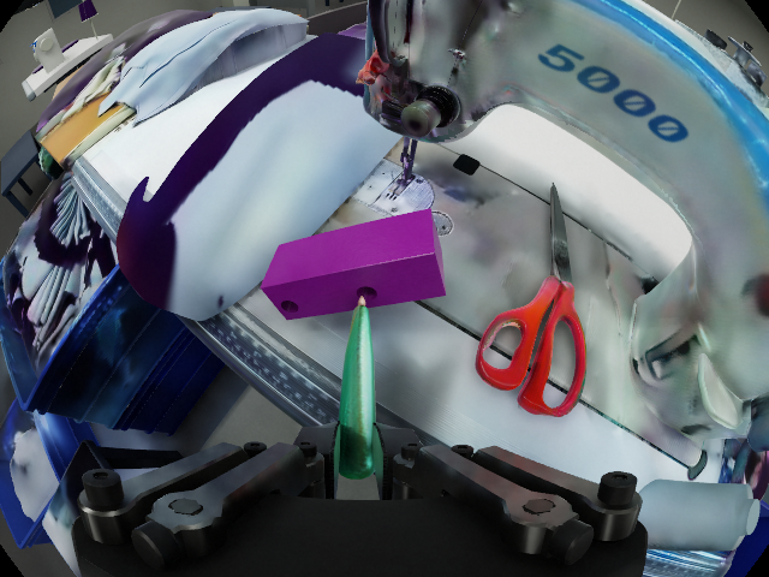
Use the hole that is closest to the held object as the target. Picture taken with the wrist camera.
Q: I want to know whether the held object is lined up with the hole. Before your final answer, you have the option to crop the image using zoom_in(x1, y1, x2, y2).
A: zoom_in(300, 280, 430, 410)
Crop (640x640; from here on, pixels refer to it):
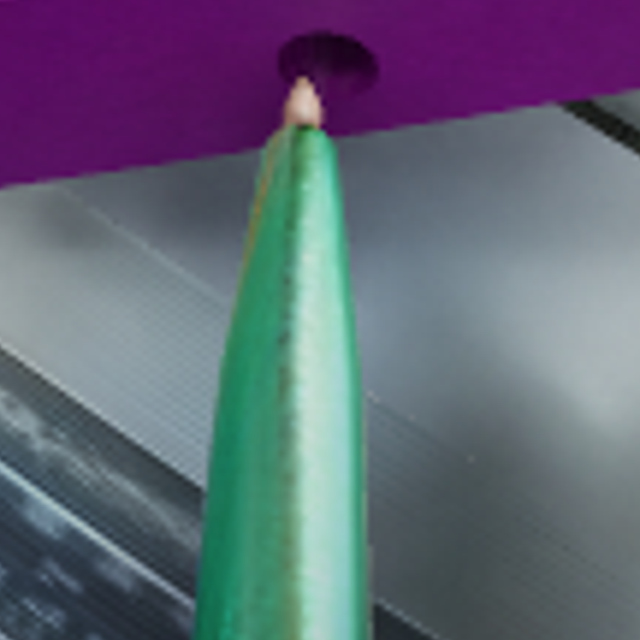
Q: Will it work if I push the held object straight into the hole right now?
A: No. Swing the held object's rear end 4.6 degrees to the left and 7.2 degrees toward the viewer, pivoting on its leading end. Move the held object 2 mm to the right. Then guide it straight in.
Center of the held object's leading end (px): [303, 79]
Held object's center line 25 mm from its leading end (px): [294, 281]
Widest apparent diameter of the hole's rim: 103 px
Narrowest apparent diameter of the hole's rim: 68 px
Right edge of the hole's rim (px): [378, 74]
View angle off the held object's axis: 56.7 degrees
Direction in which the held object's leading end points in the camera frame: [0.00, -0.82, 0.57]
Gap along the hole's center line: 2 mm
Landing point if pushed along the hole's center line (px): [305, 65]
